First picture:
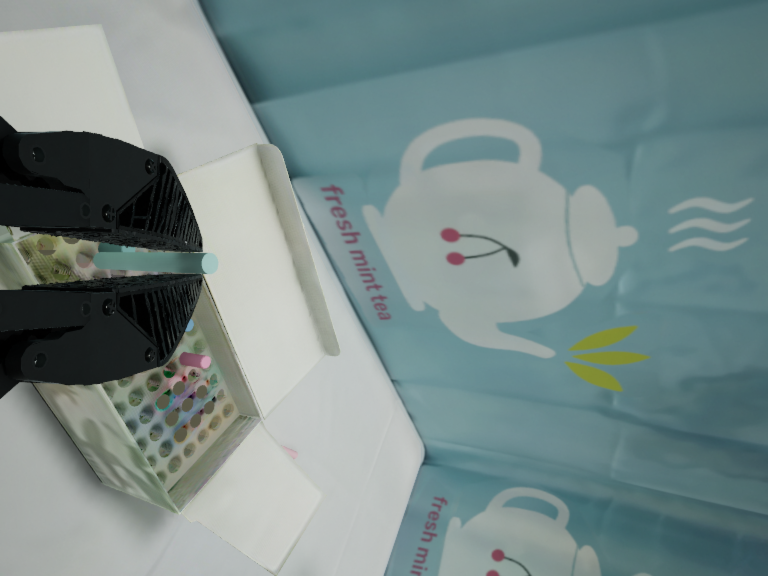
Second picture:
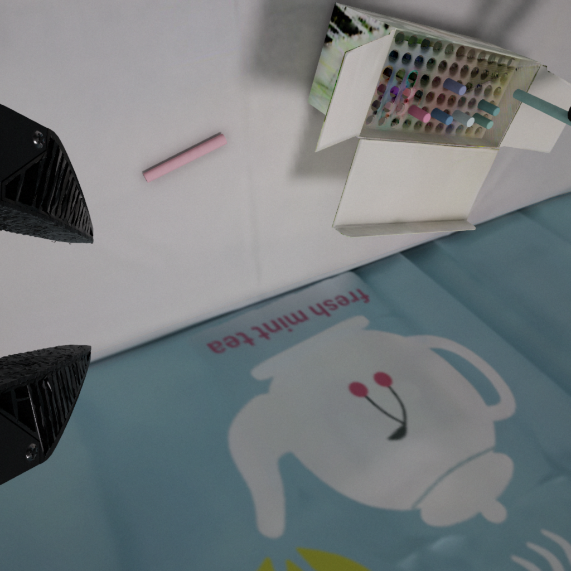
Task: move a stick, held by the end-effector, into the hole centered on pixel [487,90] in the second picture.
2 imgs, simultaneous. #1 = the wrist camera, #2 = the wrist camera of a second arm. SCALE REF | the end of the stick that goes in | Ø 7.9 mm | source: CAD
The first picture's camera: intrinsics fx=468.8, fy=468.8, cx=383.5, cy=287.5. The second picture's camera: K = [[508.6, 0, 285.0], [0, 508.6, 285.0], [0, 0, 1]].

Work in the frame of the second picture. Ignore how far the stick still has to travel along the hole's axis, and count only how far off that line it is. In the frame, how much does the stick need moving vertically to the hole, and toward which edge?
6.8 mm, toward the bottom edge
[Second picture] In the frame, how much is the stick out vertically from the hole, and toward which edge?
6.8 mm, toward the top edge
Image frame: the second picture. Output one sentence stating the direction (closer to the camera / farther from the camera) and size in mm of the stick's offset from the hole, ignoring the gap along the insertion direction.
The stick is 2.4 mm farther from the camera.
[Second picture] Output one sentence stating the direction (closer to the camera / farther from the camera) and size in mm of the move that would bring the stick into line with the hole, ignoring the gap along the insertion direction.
Move it 2.4 mm closer to the camera.
